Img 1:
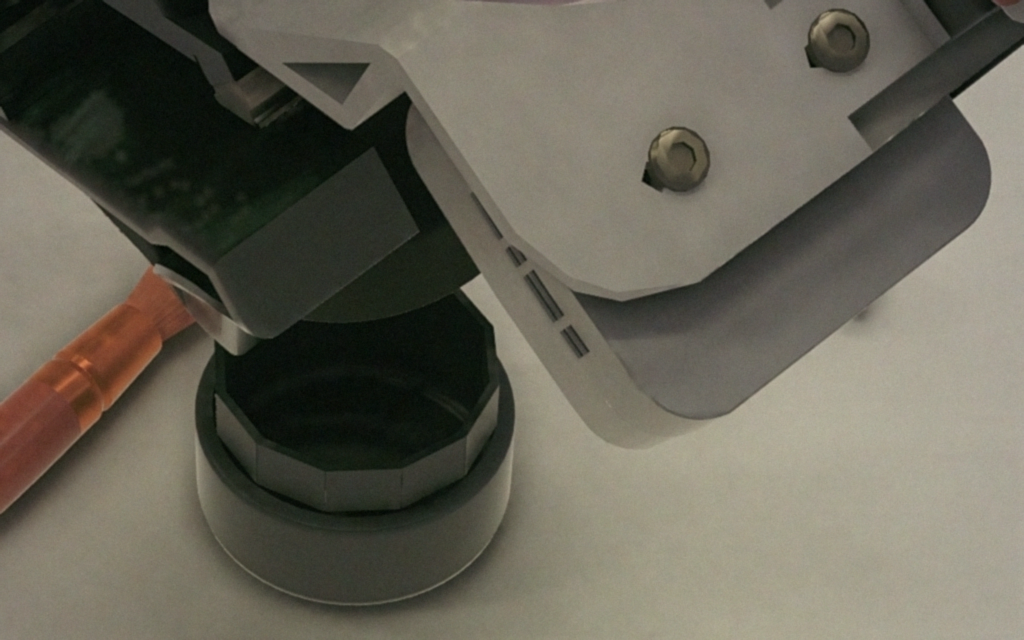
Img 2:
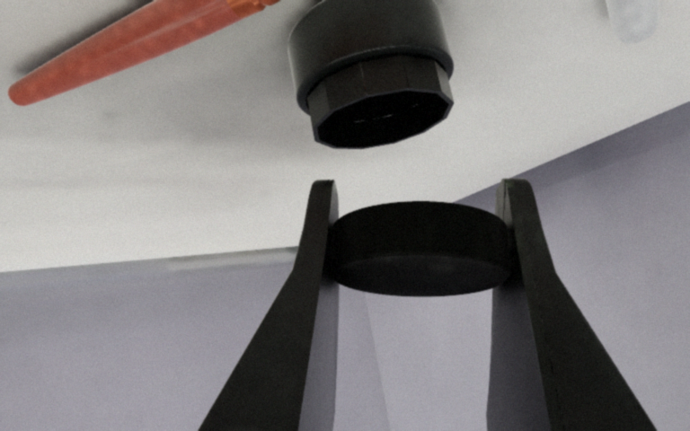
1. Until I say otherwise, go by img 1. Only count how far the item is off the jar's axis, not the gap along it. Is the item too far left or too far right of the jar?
right
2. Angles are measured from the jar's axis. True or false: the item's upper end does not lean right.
true
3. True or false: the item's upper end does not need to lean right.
false
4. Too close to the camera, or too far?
Too far.
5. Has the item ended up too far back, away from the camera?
Yes
